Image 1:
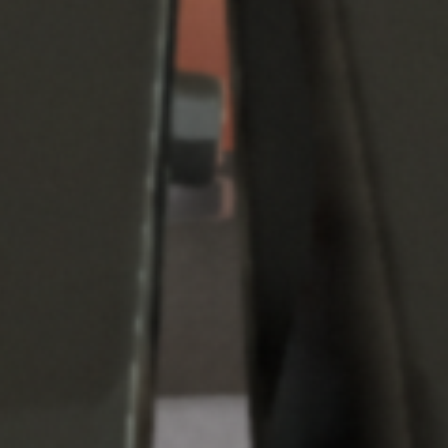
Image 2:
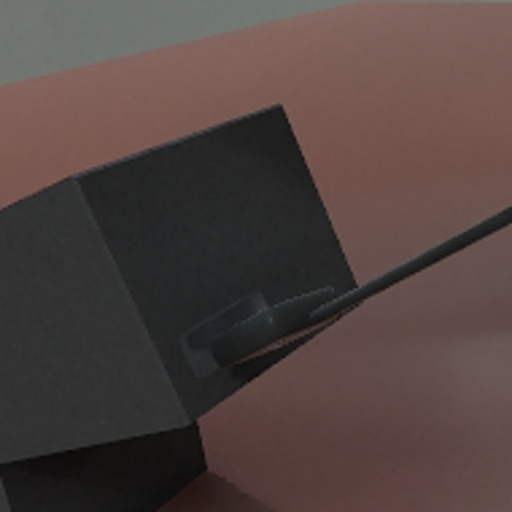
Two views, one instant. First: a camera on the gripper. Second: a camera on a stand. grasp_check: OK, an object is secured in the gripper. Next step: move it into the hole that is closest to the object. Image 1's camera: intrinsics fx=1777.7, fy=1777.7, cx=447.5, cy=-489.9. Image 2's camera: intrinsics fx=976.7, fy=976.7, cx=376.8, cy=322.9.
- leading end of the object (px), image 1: (153, 171)
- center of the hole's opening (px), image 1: (148, 199)
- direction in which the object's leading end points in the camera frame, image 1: [-0.14, 0.86, 0.49]
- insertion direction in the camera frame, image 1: [-0.07, 0.94, 0.34]
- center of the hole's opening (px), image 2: (229, 332)
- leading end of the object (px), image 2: (244, 344)
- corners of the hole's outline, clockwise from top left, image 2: (183, 335), (255, 293), (272, 330), (201, 376)
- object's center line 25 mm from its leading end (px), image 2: (408, 256)
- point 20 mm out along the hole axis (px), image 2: (375, 292)
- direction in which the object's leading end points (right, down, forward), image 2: [-0.67, 0.33, 0.66]
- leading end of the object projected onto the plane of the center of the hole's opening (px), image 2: (234, 347)
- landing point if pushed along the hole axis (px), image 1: (153, 185)
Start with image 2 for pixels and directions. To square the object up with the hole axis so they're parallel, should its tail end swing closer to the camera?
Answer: no
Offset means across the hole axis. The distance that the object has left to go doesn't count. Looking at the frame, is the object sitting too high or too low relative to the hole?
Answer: Too low
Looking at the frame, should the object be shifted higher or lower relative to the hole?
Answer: Higher
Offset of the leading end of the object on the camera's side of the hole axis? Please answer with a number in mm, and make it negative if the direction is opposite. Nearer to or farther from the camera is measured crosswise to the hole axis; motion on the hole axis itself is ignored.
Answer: -0.1
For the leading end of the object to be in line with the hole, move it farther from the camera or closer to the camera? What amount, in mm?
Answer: closer, 0.1 mm
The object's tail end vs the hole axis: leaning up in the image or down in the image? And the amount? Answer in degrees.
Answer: up, 9 degrees
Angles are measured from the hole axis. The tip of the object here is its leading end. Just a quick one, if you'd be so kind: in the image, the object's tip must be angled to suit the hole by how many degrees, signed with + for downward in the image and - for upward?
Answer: -9°
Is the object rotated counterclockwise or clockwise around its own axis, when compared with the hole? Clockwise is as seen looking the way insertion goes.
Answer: clockwise
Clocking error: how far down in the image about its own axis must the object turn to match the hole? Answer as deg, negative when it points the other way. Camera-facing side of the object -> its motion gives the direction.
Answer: 9
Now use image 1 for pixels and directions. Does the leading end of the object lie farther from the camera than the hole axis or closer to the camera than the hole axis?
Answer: farther
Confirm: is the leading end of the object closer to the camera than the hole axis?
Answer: no
